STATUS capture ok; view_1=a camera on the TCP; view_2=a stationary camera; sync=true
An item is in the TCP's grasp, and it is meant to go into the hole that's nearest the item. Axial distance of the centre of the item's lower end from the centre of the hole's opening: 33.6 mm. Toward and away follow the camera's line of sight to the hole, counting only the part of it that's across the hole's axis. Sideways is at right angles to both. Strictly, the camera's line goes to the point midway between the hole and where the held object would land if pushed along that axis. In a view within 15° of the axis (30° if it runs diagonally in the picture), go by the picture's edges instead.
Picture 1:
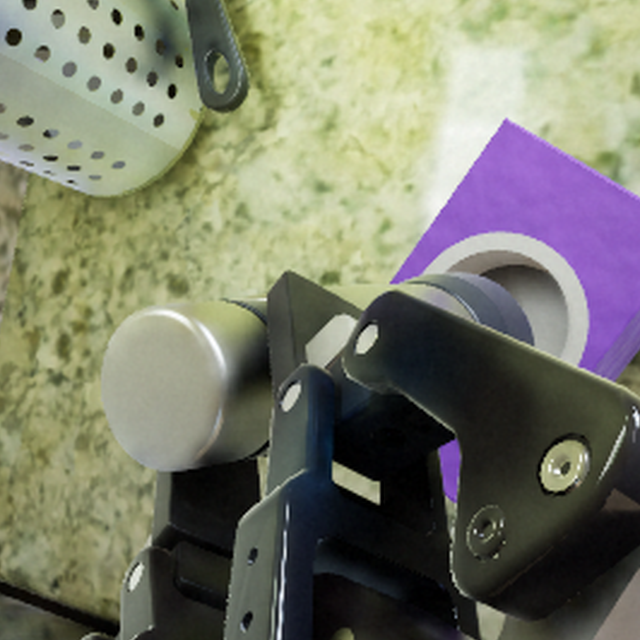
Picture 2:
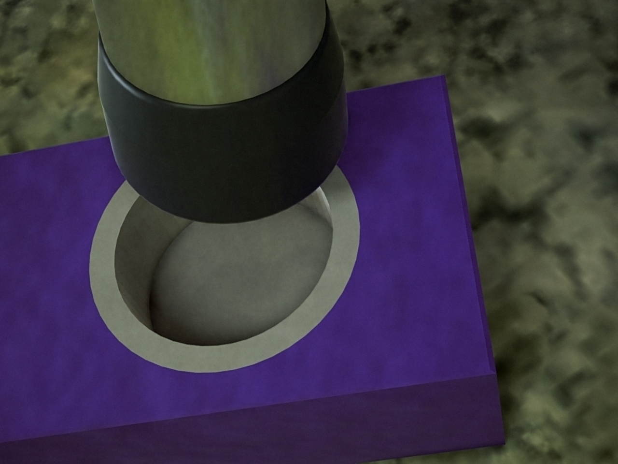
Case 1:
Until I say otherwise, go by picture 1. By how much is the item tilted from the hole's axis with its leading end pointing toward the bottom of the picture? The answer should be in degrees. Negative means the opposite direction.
-10
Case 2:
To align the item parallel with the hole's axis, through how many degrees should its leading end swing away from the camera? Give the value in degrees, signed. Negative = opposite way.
1
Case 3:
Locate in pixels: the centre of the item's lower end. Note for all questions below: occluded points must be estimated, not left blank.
(460, 352)
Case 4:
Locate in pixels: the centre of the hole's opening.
(491, 324)
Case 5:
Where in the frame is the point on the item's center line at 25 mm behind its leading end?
(428, 356)
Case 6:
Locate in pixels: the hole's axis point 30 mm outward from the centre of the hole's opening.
(466, 311)
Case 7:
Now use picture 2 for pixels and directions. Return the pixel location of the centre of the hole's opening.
(221, 241)
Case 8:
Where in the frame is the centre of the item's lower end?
(230, 128)
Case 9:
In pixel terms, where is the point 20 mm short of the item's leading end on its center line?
(221, 67)
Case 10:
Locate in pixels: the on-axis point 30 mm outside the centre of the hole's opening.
(183, 175)
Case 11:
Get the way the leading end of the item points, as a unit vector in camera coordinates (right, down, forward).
[0.03, 0.53, 0.85]
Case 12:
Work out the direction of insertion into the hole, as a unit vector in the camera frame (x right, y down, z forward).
[0.20, 0.49, 0.85]
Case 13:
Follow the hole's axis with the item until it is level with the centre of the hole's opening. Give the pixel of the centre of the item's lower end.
(267, 206)
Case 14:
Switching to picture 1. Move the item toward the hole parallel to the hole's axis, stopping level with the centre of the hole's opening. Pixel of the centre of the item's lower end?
(489, 363)
